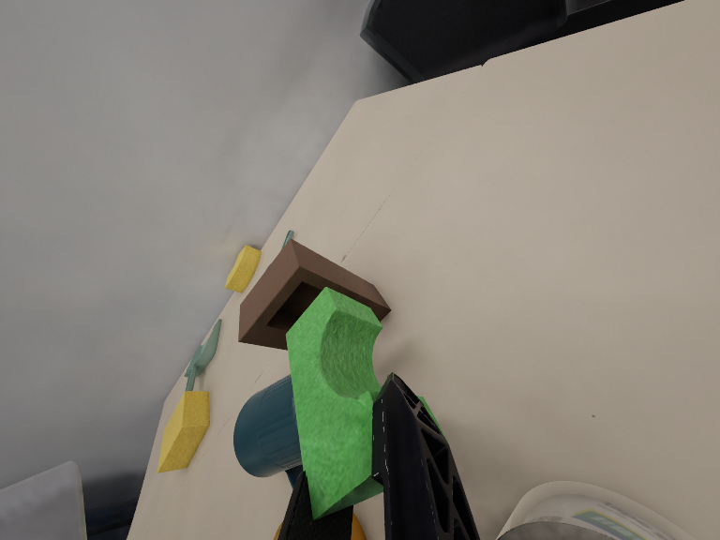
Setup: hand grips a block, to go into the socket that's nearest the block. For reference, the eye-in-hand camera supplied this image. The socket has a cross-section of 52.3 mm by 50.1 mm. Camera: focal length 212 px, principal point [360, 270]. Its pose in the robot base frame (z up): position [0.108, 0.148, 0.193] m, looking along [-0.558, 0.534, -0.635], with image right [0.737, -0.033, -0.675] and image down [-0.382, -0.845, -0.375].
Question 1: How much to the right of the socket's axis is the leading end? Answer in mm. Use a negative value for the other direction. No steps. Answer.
+15.5
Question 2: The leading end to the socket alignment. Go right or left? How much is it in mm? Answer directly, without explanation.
15.5 mm left
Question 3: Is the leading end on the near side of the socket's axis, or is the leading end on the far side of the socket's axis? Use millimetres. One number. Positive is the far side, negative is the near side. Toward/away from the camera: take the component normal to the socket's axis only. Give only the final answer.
-10.3
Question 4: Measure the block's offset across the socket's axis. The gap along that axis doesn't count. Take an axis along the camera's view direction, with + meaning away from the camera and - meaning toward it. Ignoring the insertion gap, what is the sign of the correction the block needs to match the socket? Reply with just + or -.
+
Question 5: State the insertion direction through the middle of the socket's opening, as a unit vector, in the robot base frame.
[-0.48, 0.88, 0.00]
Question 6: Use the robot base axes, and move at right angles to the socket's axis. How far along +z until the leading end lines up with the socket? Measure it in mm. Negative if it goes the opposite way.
+2.6
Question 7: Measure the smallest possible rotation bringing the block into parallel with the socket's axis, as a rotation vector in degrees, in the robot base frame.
[2, 1, 0]
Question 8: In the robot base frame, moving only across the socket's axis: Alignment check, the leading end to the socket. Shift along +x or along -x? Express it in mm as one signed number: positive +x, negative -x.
-16.2
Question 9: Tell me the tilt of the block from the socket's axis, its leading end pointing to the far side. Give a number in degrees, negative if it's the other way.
+2
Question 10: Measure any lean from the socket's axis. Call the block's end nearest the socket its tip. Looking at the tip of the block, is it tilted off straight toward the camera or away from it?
Away
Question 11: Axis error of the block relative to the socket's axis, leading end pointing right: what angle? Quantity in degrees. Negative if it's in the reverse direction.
+1
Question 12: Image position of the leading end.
[330, 319]
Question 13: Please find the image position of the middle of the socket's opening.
[308, 312]
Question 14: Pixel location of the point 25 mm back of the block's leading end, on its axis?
[339, 344]
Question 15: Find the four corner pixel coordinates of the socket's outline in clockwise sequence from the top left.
[301, 281], [346, 300], [313, 336], [265, 325]
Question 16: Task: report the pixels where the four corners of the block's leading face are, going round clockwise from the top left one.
[325, 285], [370, 306], [334, 345], [285, 333]
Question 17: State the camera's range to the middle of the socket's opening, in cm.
19.9 cm
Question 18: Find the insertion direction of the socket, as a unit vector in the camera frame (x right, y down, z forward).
[-0.38, -0.56, 0.74]
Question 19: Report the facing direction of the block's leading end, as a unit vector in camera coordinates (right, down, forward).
[-0.36, -0.54, 0.76]
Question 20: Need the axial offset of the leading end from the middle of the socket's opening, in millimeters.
25.2
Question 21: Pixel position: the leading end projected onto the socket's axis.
[314, 334]
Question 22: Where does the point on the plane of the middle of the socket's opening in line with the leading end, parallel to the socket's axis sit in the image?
[322, 298]
